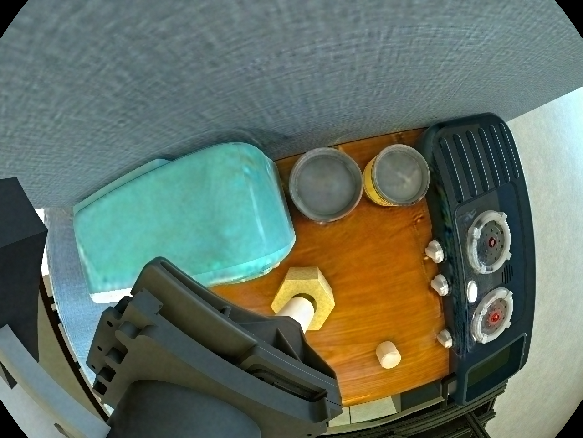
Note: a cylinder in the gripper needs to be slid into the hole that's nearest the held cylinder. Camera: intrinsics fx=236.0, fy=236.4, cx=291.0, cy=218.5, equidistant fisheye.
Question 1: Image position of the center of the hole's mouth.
(302, 306)
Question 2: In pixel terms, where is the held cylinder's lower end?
(299, 310)
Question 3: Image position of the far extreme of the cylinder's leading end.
(297, 323)
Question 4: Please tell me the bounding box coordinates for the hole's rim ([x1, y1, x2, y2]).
[287, 293, 317, 319]
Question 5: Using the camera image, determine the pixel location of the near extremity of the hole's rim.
(304, 293)
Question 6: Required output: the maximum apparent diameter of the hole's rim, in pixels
29 px
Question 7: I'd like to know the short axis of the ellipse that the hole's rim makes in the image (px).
26 px
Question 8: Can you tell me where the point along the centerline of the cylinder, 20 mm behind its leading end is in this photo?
(294, 317)
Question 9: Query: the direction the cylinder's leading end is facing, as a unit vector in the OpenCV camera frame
[0.27, 0.04, 0.96]
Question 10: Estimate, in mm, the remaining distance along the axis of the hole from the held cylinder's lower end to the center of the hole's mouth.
Unclear at this size: roughly 0 to 20 mm. A closer look would settle it.
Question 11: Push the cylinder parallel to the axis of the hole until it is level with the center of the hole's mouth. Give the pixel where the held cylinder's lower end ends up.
(300, 305)
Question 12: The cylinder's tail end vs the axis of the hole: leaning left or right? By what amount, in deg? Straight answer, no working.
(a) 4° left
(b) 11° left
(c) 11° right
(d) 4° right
b
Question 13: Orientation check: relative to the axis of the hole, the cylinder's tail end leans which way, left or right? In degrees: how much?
Left, 11°
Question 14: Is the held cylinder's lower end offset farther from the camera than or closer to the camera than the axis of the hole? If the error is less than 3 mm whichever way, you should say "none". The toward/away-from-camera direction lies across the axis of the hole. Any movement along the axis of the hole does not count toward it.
none
